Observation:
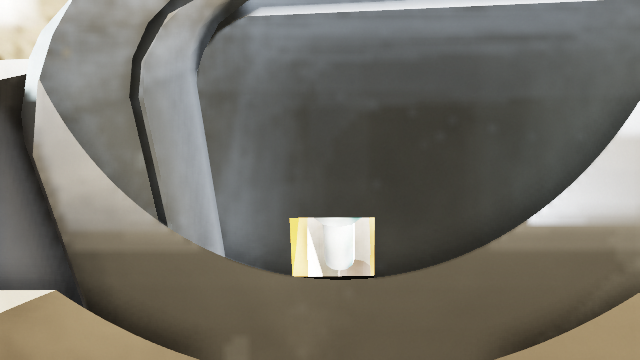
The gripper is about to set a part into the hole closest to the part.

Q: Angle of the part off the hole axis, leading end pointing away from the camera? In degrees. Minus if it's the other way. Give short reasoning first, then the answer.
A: If it were straight, the part would be seen about 41° from end-on
It's seen about 43° from end-on
Its back end leans 43 - 41 = 2° away from the camera, so its leading end points toward the camera
Final answer: -2

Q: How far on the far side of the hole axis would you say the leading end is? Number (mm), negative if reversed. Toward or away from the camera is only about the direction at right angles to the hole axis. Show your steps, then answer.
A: Leading end at [339, 258], hole at [355, 273]
Gap along the axis ≈ 2.1 mm
Pushed straight in, it lands at [339, 262]
Its miss has a component of 10.9 px away from the camera
Scale that way ≈ 2.18 px/mm
Offset = 10.9 / 2.18 = 5.0 mm
Final answer: 5.0
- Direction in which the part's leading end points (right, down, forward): [0.05, 0.81, 0.59]
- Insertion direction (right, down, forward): [0.07, 0.78, 0.62]
